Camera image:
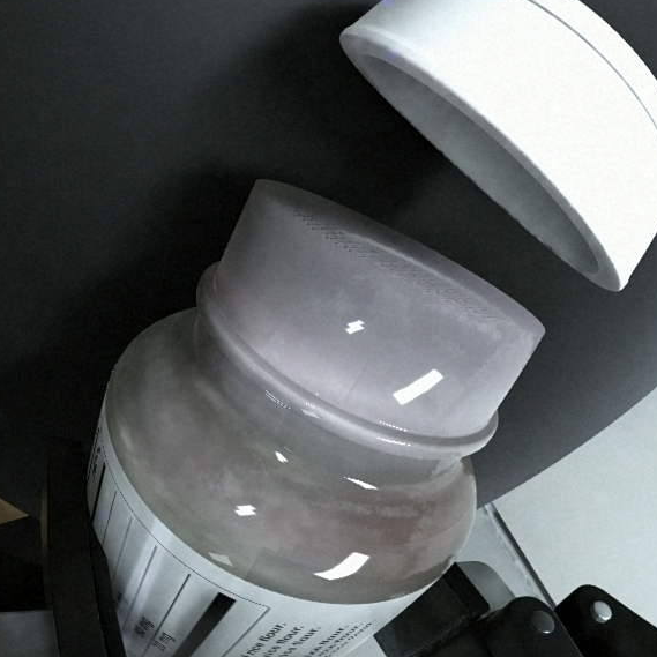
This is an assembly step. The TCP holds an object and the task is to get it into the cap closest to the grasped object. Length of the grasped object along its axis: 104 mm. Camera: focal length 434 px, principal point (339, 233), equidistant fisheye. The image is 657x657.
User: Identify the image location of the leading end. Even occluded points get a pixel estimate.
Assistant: (404, 249)
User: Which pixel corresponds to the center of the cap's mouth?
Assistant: (478, 164)
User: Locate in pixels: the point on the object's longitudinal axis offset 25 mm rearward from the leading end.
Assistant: (308, 423)
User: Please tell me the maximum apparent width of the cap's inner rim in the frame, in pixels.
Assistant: 323
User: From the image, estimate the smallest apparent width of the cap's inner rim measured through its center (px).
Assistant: 46
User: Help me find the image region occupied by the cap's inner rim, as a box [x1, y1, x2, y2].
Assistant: [359, 53, 598, 273]
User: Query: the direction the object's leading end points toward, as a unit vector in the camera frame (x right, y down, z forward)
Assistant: [0.44, -0.89, -0.15]
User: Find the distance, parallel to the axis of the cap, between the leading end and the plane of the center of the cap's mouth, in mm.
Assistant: 12.6 mm
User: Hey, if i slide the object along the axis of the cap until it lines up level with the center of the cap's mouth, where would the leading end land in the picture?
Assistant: (481, 164)
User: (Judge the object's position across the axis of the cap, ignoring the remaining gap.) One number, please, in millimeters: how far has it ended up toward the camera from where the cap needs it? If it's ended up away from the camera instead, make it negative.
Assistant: +1.5 mm
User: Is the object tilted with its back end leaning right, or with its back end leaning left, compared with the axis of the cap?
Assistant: Right
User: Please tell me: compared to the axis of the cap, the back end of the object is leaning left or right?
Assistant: Right
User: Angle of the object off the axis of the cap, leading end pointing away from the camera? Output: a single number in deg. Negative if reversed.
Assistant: +1
